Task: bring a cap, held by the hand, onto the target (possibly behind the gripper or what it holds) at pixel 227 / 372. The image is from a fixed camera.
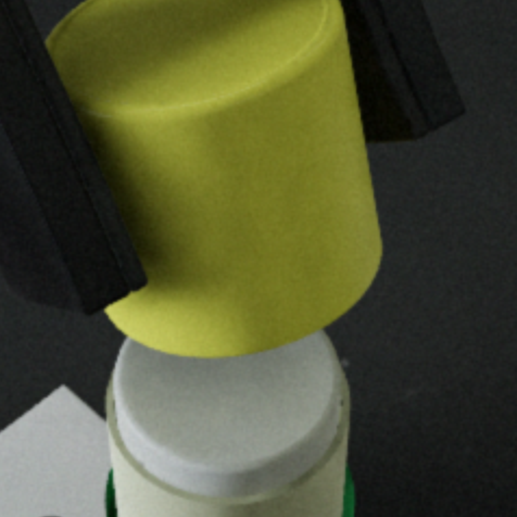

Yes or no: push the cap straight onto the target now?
No. Tilt the cap's top 10° right and 13° towards the camera, pivoting on its lower end. Shift the cap 1.5 mm left and 6.8 mm towards the camera. Then guide it straight on.
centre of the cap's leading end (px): (239, 264)
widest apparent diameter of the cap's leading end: 285 px
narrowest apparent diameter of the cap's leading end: 171 px
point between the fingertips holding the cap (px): (243, 215)
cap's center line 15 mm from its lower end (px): (213, 147)
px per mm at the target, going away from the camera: 7.5
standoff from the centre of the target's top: 10.1 mm
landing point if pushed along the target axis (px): (240, 322)
